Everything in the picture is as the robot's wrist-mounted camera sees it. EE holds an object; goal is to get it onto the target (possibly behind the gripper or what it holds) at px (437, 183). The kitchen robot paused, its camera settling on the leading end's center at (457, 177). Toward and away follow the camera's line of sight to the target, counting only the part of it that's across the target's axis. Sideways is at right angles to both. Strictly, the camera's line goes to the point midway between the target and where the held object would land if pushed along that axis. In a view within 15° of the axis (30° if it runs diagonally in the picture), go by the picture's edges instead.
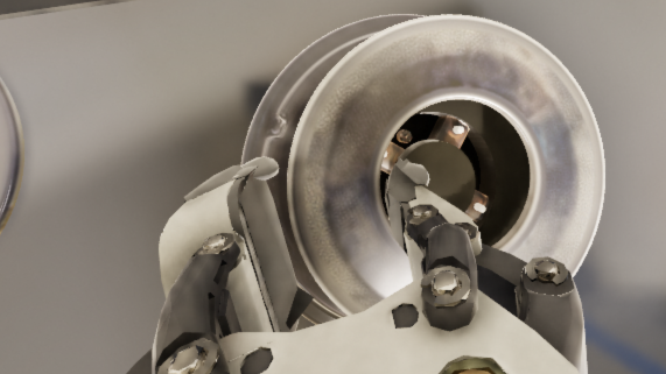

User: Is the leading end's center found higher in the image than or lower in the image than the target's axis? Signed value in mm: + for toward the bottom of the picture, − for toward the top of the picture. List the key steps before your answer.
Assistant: Leading end at (457, 177), target at (437, 183)
Gap along the axis ≈ 22.8 mm
Pushed straight on, it lands at (438, 170)
Its miss has a component of 12.1 px toward the top of the picture
Scale that way ≈ 2.13 px/mm
Offset = 12.1 / 2.13 = 5.7 mm
Answer: -5.7

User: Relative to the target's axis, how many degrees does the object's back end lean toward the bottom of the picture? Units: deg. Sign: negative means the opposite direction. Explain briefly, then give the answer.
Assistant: Leading end at (457, 177)
10 mm back along its center line: (465, 182)
If it were straight, that would be at (467, 181)
The difference has a component of 2.2 px toward the bottom of the picture
At about 2.59 px/mm, that's 2.2 / 2.59 = 0.8 mm
Its back end leans asin(0.8 / 10) = 5° that way, so its leading end points toward the top of the picture
Answer: 5

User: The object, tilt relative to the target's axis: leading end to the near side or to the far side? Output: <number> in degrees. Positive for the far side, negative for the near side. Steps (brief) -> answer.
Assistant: If it were straight, the object would be seen about 24° from end-on
It's seen about 22° from end-on
Its back end leans 24 - 22 = 2° to the near side, so its leading end points to the far side
Answer: 2
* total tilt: 6°
